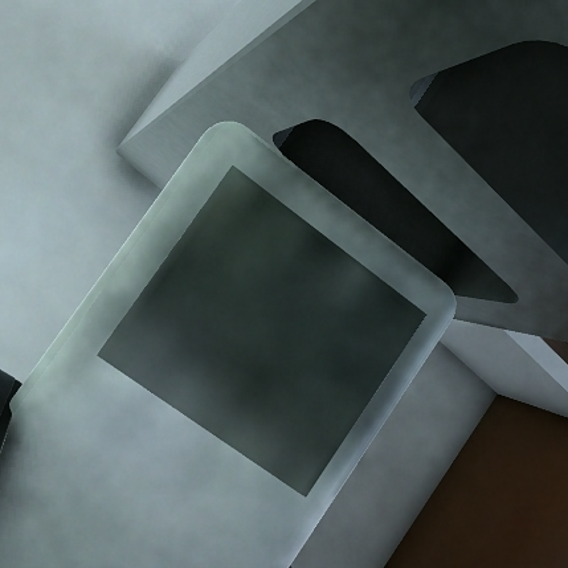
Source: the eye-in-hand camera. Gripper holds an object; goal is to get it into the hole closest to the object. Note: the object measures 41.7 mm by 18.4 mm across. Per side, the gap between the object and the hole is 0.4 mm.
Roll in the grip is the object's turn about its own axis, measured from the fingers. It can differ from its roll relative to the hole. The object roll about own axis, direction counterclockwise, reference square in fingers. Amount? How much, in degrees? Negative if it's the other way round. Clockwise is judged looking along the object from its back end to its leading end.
7

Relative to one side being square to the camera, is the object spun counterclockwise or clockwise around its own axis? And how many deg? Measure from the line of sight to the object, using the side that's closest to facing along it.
Clockwise, 15°

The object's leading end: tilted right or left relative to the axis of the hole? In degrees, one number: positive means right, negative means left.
0

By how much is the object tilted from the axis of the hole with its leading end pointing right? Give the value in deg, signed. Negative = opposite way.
0

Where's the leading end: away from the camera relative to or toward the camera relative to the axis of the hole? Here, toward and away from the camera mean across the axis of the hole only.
Toward

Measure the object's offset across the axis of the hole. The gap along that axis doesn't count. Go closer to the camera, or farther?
Farther.

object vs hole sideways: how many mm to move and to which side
8 mm, right

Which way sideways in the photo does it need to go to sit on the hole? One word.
right

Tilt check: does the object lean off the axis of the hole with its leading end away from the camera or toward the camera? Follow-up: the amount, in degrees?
Toward, 1°

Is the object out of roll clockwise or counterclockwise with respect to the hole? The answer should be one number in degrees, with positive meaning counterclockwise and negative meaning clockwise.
9

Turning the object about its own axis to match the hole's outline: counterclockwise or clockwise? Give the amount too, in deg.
Clockwise, 9°

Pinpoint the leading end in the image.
(331, 211)

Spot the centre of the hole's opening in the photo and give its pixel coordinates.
(393, 219)

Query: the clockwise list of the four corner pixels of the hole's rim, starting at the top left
(263, 137), (327, 113), (531, 306), (439, 293)

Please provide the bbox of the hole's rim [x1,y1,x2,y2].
[263, 113, 531, 306]

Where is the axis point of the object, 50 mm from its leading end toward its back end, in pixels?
(124, 509)

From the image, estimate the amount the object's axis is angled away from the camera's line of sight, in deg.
72°

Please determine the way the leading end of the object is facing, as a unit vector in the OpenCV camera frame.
[0.58, -0.81, 0.08]

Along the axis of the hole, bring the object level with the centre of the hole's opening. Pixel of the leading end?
(354, 177)
